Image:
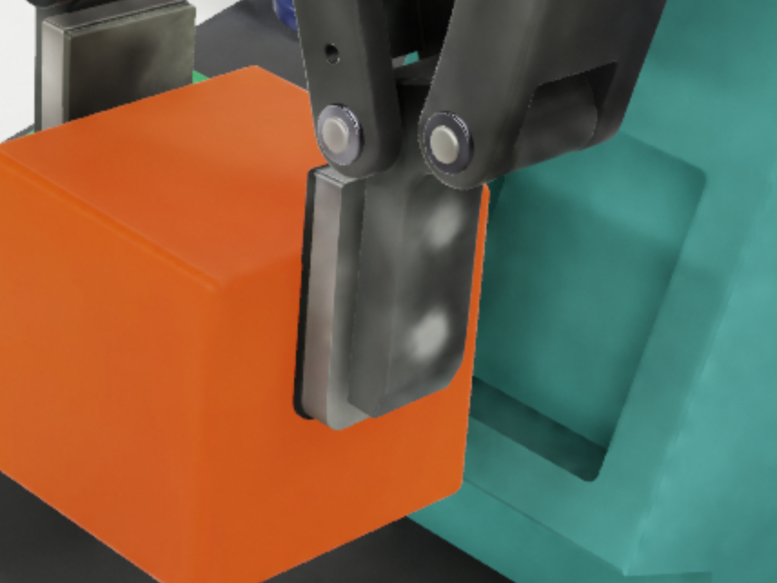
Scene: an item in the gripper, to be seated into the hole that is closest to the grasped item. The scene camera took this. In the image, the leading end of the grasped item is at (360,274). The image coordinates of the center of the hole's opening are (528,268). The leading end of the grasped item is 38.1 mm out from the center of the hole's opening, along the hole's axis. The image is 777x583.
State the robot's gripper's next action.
Tilt the item's back end 19° up in the image and 8° toward the camera, pivoting on its leading end. Shift the item 2.9 mm up in the image and 1.2 mm toward the camera. Then slide it straight in.
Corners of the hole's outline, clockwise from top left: (464,57), (710,173), (594,487), (361,354)
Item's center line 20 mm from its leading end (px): (255,314)
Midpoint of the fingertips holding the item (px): (234,341)
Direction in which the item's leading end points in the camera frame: [0.72, -0.29, 0.63]
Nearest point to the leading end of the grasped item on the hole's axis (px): (368,255)
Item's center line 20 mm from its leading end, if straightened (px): (267,268)
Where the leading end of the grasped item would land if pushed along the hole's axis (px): (520,286)
